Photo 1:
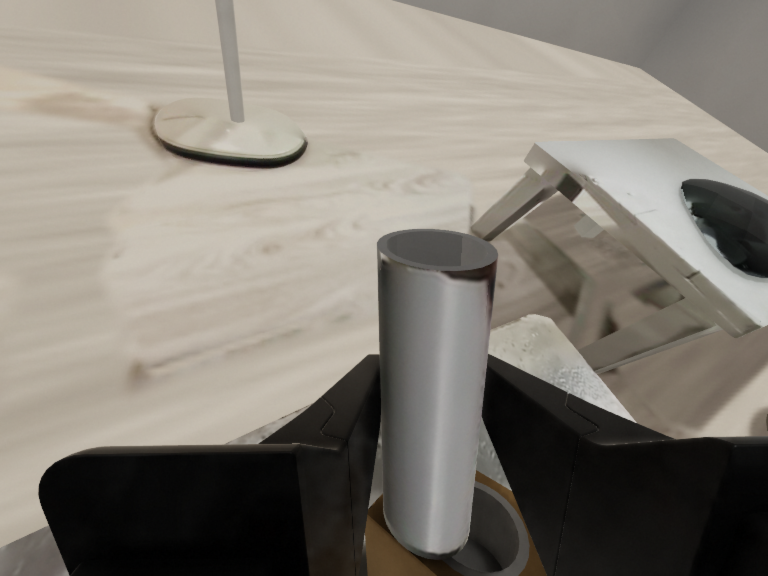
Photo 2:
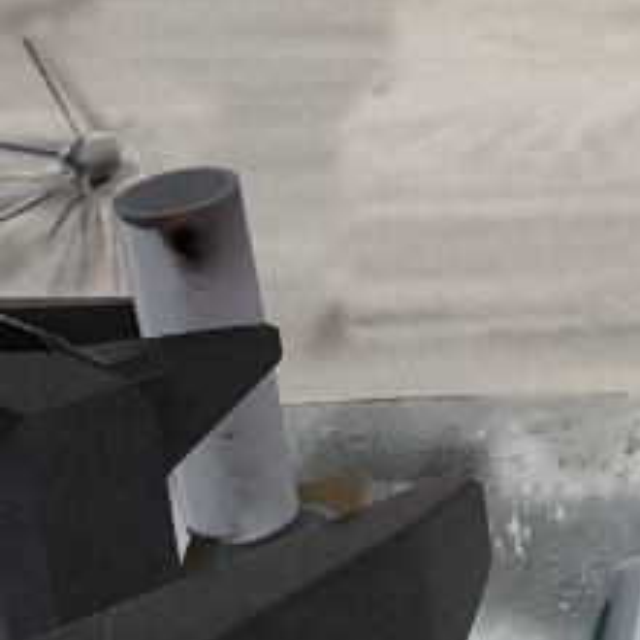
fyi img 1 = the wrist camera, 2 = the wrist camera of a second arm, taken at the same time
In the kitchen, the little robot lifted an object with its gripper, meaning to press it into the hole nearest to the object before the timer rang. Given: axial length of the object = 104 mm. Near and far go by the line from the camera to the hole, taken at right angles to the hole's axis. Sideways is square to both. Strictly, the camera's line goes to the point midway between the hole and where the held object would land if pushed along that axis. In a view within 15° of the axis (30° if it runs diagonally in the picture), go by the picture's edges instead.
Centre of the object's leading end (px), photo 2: (243, 516)
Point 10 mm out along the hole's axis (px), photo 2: (268, 509)
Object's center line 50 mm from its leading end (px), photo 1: (428, 404)
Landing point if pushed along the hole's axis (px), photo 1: (424, 517)
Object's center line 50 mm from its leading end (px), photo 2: (212, 365)
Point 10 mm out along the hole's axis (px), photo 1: (472, 502)
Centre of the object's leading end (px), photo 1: (424, 515)
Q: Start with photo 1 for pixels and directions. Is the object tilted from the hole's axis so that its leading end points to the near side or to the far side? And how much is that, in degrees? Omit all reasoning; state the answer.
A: 0°
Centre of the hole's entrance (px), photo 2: (274, 539)
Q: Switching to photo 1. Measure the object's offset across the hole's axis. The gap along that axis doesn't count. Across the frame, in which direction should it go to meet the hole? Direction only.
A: right
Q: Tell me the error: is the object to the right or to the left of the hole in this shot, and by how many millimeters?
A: To the left, 16.5 millimeters
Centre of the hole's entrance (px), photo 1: (470, 522)
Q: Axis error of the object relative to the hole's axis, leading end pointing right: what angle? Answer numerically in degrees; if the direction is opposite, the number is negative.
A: -1
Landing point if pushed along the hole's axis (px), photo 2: (243, 519)
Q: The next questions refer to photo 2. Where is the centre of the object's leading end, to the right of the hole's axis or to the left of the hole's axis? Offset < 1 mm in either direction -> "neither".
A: Left
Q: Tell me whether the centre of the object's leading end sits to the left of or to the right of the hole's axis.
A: Left
